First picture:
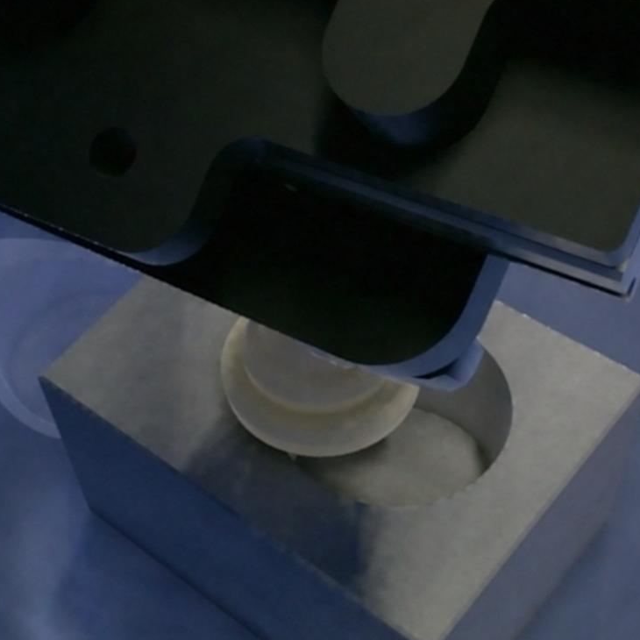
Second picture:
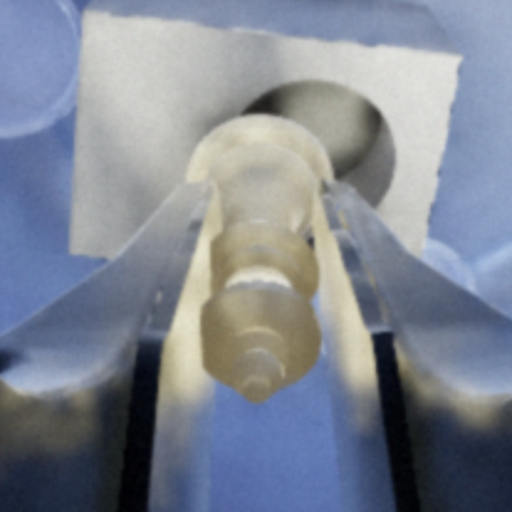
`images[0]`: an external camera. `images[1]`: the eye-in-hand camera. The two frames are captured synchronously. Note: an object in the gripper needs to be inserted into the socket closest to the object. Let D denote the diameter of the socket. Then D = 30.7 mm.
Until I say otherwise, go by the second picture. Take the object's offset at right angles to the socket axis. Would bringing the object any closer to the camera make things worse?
No
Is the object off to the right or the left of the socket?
It's off to the left.
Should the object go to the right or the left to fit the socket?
It should go to the right.
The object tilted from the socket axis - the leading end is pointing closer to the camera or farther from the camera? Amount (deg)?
closer, 1°
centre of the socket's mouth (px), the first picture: [391, 404]
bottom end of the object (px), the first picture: [321, 373]
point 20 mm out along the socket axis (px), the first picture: [391, 311]
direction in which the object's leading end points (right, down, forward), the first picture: [0.17, 0.57, 0.80]
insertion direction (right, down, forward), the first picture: [0.17, 0.58, 0.79]
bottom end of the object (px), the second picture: [260, 181]
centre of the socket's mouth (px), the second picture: [310, 161]
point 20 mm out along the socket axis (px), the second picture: [315, 209]
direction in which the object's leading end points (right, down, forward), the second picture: [0.01, -0.29, 0.96]
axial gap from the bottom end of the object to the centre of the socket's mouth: 3.6 mm
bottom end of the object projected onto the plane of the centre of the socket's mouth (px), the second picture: [260, 173]
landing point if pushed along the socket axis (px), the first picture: [322, 389]
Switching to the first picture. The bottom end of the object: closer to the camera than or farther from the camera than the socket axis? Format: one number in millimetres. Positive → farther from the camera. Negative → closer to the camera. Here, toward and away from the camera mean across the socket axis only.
2.7
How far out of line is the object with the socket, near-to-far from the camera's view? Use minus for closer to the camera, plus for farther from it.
+2.7 mm
